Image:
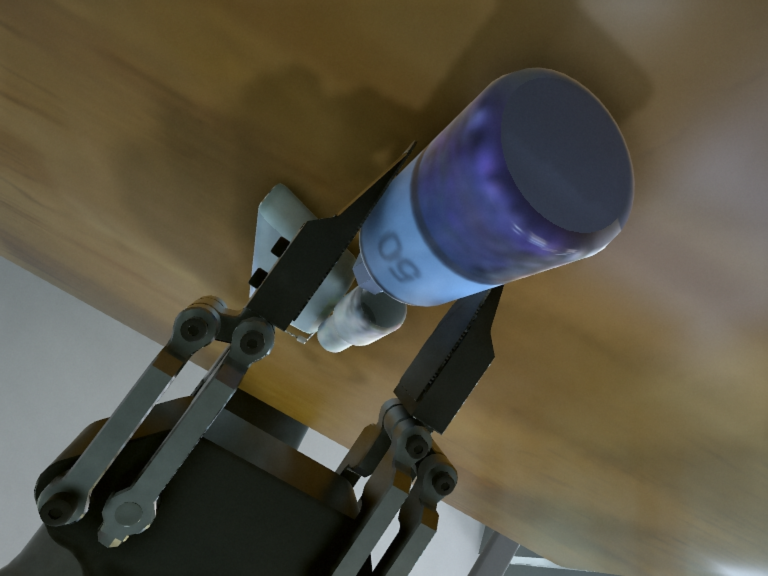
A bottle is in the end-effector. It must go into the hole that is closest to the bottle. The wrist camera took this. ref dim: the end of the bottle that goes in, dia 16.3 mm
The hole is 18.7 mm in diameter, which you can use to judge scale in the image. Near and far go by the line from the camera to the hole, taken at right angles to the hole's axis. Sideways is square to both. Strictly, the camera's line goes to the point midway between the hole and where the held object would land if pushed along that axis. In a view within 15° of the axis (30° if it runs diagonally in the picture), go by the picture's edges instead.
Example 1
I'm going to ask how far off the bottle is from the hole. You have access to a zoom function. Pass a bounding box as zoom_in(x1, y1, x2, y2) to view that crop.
zoom_in(270, 150, 500, 380)
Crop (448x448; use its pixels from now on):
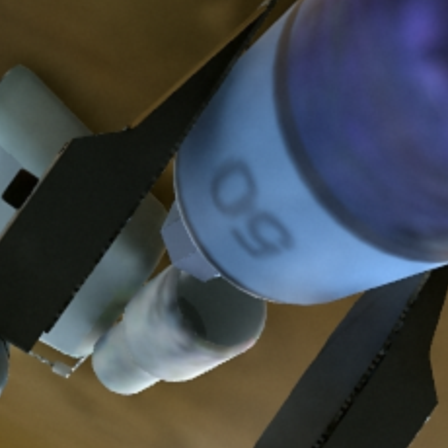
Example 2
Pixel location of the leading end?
(204, 236)
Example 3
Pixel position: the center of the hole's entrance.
(220, 298)
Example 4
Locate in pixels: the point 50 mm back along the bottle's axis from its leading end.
(335, 156)
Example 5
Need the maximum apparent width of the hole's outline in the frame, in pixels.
97 px
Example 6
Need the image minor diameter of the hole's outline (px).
80 px
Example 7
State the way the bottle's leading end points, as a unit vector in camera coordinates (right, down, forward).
[-0.39, 0.19, 0.90]
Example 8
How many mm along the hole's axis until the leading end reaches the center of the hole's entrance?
4.9 mm
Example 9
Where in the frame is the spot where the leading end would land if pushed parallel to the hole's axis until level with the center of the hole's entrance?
(192, 245)
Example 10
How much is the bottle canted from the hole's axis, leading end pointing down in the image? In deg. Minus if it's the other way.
-4
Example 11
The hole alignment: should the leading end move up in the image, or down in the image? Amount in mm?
down, 11.6 mm
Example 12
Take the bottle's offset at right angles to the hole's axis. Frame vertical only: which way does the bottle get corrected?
Toward the bottom
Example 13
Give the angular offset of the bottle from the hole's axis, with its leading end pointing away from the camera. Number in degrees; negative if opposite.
10
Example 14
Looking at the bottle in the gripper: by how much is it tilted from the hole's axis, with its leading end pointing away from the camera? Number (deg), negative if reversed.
10
